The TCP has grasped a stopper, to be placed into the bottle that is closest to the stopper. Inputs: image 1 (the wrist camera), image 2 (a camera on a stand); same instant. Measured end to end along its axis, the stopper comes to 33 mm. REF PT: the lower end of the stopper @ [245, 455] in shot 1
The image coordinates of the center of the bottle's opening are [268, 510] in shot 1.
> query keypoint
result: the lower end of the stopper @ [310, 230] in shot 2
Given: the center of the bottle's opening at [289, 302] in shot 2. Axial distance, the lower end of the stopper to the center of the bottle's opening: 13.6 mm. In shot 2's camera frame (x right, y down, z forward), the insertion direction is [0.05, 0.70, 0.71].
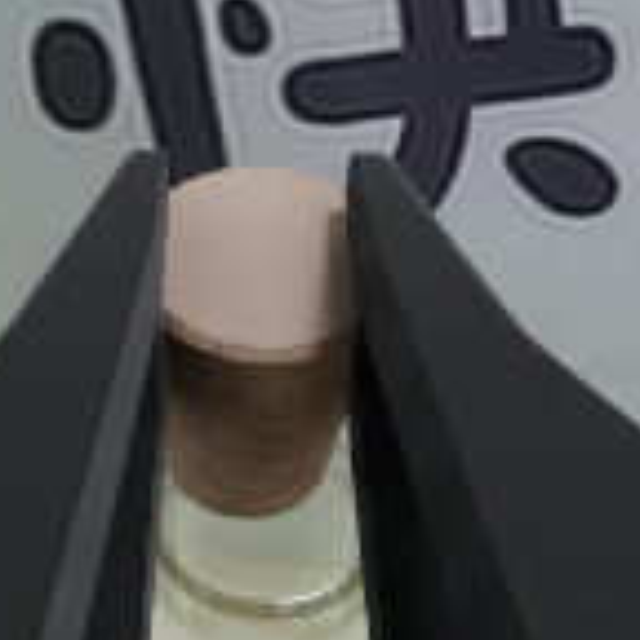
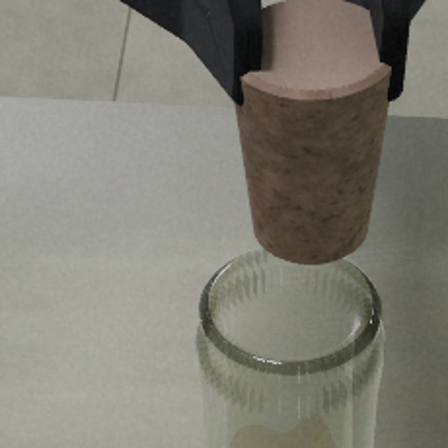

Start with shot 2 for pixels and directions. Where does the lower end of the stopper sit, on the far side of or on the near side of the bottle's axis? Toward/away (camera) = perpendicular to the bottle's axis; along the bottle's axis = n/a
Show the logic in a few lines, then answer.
Shot 2: lower end at [310, 230], bottle at [289, 302]
Shot 1: lower end at [245, 455], bottle at [268, 510]
Let g be the gap along the axis, d the offset away from shot 2's camera, and s the offset to the right in shot 2
s ≈ 2.7 mm
In shot 2 it looks 10.7 mm out along the axis: 0.71 g + 0.71 d - 0.01 s = 10.7
In shot 1 it looks 5.7 mm out along the axis: 0.52 g - 0.86 d + 0.03 s = 5.7
Solving: g = 13.5 mm, d = 1.6 mm
=> far side
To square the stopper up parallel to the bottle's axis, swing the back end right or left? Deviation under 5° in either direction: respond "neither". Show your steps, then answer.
Lower end at [310, 230]
30 mm back along its center line: [312, 63]
If it were straight, that would be at [316, 66]
The difference has a component of 4.9 px left
At about 7.46 px/mm, that's 4.9 / 7.46 = 0.7 mm
Its back end leans asin(0.7 / 30) = 1° that way, so its lower end points right
=> neither
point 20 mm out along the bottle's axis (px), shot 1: [276, 412]
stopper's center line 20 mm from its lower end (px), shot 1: [255, 344]
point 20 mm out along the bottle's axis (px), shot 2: [292, 204]
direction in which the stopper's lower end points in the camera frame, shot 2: [0.07, 0.72, 0.69]
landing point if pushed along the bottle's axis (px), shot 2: [308, 295]
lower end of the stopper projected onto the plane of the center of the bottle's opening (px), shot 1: [242, 519]
